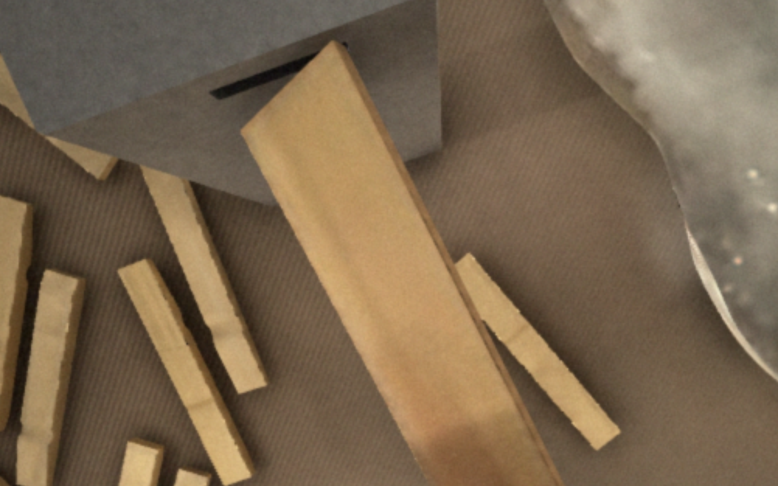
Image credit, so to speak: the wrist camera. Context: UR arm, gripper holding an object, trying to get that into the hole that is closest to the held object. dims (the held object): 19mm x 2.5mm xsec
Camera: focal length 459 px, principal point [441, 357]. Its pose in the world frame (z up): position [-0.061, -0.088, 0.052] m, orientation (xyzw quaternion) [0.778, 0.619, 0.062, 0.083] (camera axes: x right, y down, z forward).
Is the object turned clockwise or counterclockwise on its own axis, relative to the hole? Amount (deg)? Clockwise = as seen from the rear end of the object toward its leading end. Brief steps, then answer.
Across its leading end, its midline runs from [245, 132] to [339, 41]
Matched to the hole, that would run from [228, 125] to [351, 54]
So it's rolled about 23° counterclockwise
So: counterclockwise, 23°
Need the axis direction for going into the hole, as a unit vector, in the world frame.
[-1.00, -0.08, 0.00]
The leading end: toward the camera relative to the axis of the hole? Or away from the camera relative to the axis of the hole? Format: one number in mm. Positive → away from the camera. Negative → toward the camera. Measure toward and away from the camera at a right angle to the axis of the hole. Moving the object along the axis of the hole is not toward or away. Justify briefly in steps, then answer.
Leading end at [289, 90], hole at [280, 72]
Gap along the axis ≈ 3.1 mm
Pushed straight in, it lands at [280, 65]
Its miss has a component of 6.1 px toward the camera
Scale that way ≈ 3.72 px/mm
Offset = 6.1 / 3.72 = 1.6 mm
So: -1.6
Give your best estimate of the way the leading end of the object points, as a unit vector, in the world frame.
[-0.97, -0.24, -0.08]
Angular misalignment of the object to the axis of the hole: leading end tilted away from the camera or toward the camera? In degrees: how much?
away, 6°
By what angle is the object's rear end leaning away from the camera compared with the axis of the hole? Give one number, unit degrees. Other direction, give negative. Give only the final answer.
-6
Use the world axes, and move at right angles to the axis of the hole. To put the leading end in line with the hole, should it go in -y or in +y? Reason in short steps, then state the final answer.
Move right ≈ -0.3 mm, along [-0.08, 0.98, -0.19]
Move away from the camera ≈ 1.7 mm, along [0.02, -0.19, -0.98]
y: -0.3 × 0.98 + 1.7 × -0.19 = -0.6 mm
So: -y
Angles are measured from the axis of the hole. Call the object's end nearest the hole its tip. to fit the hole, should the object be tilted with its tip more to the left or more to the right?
right
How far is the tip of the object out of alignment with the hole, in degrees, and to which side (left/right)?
8 degrees, left
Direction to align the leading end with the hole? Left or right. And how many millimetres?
left, 0.3 mm
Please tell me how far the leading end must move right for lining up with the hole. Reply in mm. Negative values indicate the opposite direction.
-0.3
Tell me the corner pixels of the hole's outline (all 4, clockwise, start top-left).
[207, 92], [346, 41], [350, 52], [218, 100]
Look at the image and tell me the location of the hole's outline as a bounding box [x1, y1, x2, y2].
[207, 41, 350, 100]
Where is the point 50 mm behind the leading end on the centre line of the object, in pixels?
[459, 418]
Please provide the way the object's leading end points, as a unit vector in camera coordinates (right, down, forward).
[-0.46, -0.88, -0.11]
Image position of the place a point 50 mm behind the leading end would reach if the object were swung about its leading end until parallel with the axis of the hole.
[408, 430]
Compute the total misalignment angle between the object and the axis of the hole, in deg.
10°
